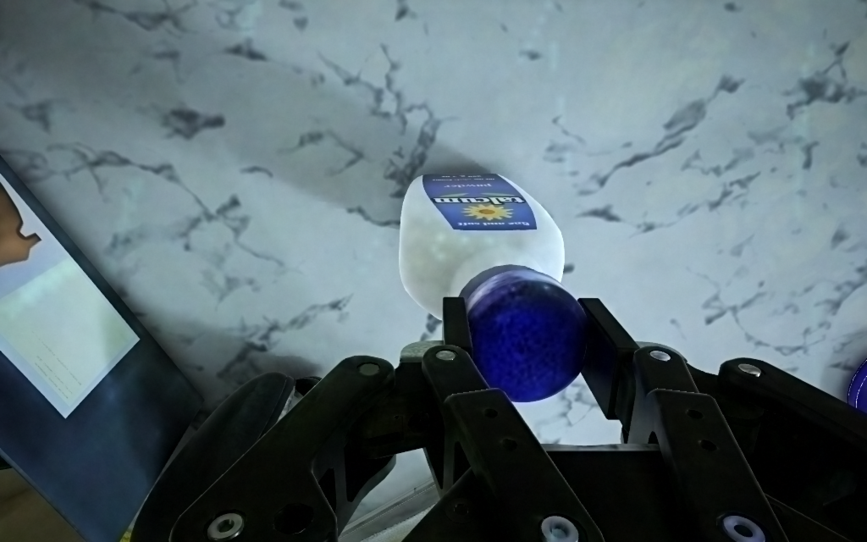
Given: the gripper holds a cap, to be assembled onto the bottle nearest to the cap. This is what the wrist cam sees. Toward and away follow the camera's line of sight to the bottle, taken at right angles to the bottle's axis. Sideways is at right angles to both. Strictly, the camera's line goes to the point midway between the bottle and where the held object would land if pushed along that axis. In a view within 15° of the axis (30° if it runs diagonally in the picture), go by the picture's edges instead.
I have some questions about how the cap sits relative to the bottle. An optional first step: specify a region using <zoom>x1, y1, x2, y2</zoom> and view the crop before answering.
<zoom>440, 220, 640, 420</zoom>
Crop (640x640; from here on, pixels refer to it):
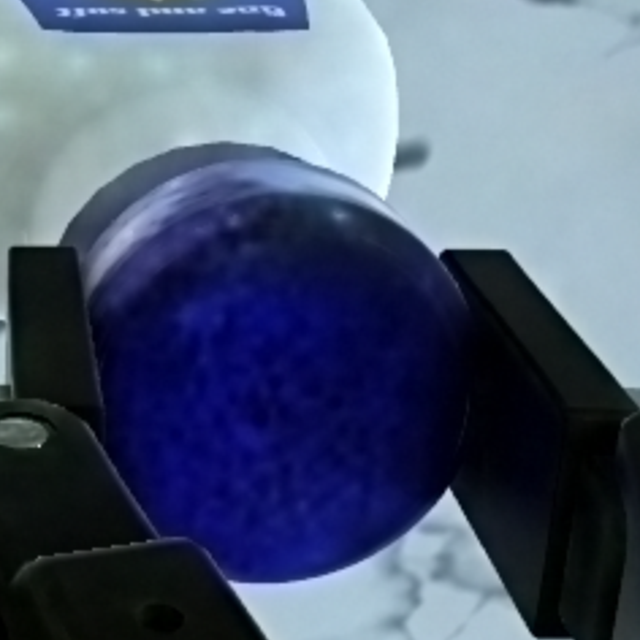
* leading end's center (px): (250, 343)
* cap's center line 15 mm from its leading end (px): (279, 400)
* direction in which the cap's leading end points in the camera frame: [-0.02, -0.26, 0.97]
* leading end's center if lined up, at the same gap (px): (225, 332)
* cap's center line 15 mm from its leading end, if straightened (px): (286, 418)
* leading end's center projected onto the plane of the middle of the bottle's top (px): (234, 310)
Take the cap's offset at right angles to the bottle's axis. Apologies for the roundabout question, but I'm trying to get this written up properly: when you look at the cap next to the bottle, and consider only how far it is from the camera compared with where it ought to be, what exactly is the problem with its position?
It's too far from the camera
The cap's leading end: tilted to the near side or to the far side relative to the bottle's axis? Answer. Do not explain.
far side
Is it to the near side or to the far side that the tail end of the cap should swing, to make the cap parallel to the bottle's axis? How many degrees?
far side, 8°
